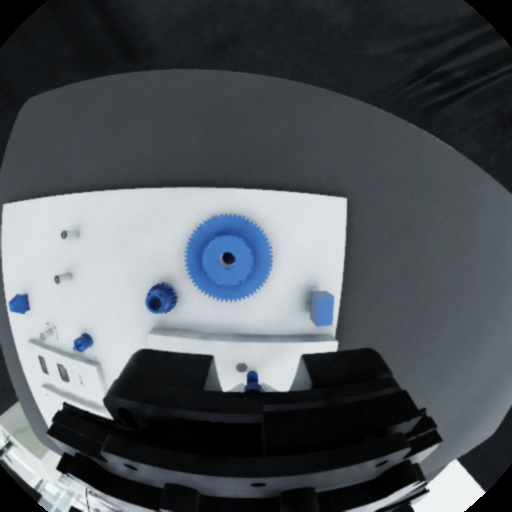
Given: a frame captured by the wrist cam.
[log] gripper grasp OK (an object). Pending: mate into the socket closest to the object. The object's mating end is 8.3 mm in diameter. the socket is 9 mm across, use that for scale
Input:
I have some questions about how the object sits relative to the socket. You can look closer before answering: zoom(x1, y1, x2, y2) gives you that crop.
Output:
zoom(200, 310, 300, 410)
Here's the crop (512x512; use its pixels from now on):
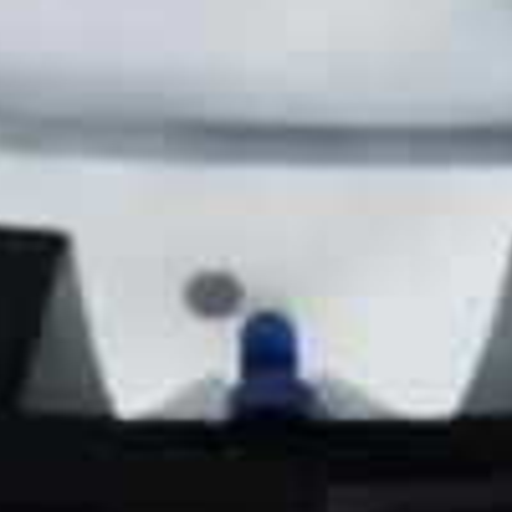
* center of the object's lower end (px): x=268, y=331
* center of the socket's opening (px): x=213, y=295
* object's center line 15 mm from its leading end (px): x=270, y=386
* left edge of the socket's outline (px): x=183, y=295
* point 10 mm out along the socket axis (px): x=212, y=331
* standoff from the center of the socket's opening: 2.0 mm
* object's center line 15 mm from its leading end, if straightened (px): x=272, y=389
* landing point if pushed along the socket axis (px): x=268, y=324
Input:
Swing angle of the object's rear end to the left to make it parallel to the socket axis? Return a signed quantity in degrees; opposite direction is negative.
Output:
-1
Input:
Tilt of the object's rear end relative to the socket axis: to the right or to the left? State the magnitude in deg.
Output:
left, 1 degree
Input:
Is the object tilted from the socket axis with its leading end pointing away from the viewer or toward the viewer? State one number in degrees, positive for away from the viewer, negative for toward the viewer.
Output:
2
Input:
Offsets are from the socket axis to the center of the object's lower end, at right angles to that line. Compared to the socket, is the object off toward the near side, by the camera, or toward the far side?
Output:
Toward the far side, 5.6 mm.
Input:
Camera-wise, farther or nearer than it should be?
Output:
Farther
